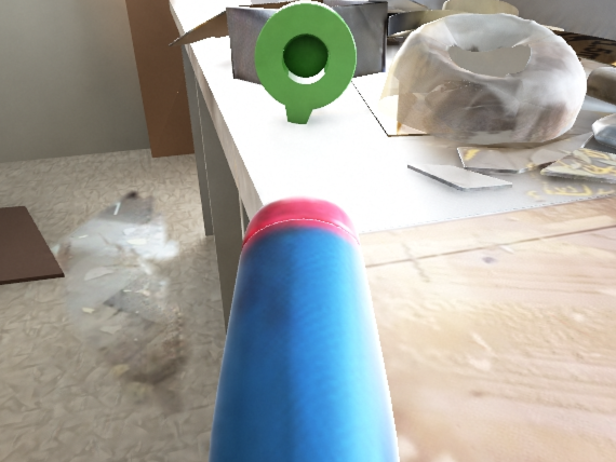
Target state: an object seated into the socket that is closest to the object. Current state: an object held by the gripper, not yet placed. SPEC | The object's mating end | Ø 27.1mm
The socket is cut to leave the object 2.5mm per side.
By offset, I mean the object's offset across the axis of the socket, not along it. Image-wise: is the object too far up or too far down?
Too far up

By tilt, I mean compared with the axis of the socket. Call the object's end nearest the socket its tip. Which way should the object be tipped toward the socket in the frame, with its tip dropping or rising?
dropping

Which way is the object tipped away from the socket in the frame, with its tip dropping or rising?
rising
